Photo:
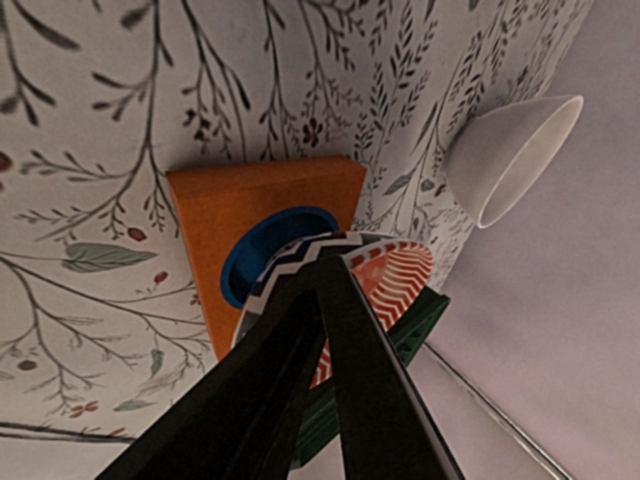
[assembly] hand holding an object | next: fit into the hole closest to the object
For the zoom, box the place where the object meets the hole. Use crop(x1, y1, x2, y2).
crop(170, 150, 380, 360)
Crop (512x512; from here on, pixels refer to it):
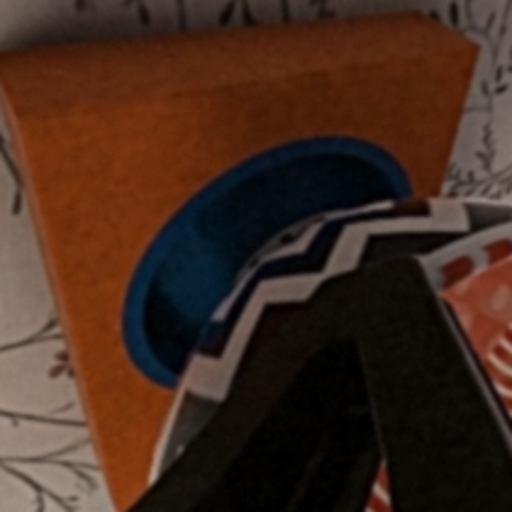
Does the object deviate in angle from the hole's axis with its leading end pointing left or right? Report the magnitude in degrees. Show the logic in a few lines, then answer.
Leading end at (311, 282)
10 mm back along its center line: (330, 309)
If it were straight, that would be at (332, 307)
The difference has a component of 2.3 px left
At about 3.98 px/mm, that's 2.3 / 3.98 = 0.6 mm
Its back end leans asin(0.6 / 10) = 3° that way, so its leading end points right
Answer: 3 deg right
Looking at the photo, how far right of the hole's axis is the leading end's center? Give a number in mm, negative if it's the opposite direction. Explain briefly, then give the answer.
Leading end at (311, 282), hole at (287, 277)
Gap along the axis ≈ 3.4 mm
Pushed straight in, it lands at (305, 274)
Its miss has a component of 15.7 px right
Scale that way ≈ 3.83 px/mm
Offset = 15.7 / 3.83 = 4.1 mm
Answer: 4.1
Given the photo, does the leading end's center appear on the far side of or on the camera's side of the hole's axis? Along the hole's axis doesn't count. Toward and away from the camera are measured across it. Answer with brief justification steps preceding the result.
Leading end at (311, 282), hole at (287, 277)
Gap along the axis ≈ 3.4 mm
Pushed straight in, it lands at (305, 274)
Its miss has a component of 8.9 px away from the camera
Scale that way ≈ 2.25 px/mm
Offset = 8.9 / 2.25 = 4.0 mm
Answer: Far side
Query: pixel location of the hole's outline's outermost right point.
(396, 190)
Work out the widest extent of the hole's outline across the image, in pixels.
295
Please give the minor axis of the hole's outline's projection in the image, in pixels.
178
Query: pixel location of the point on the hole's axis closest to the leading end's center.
(293, 285)
